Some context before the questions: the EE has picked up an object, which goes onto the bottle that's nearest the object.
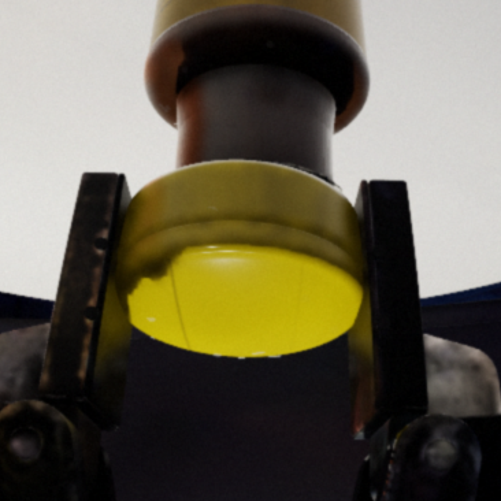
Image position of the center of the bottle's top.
(253, 202)
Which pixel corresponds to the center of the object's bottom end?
(241, 235)
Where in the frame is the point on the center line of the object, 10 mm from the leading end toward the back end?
(239, 287)
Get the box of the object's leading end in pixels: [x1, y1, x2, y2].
[124, 160, 359, 290]
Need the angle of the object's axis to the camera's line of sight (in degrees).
57
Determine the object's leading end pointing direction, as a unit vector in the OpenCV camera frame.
[0.04, -0.78, 0.62]
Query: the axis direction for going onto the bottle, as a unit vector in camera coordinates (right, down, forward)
[0.04, -0.90, 0.43]
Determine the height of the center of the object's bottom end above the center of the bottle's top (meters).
0.0128
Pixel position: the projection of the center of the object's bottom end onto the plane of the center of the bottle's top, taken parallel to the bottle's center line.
(244, 167)
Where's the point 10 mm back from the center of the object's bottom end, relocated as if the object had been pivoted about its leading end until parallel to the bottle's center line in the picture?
(239, 292)
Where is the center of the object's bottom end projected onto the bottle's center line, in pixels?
(251, 263)
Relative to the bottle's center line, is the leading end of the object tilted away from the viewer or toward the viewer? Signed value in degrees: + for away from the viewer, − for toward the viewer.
13
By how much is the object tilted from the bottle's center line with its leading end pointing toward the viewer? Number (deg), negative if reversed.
-13
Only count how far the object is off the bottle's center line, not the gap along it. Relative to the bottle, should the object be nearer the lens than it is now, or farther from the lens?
Farther
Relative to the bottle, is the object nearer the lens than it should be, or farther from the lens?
Nearer
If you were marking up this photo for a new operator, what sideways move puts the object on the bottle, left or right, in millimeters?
Right, 1.8 mm
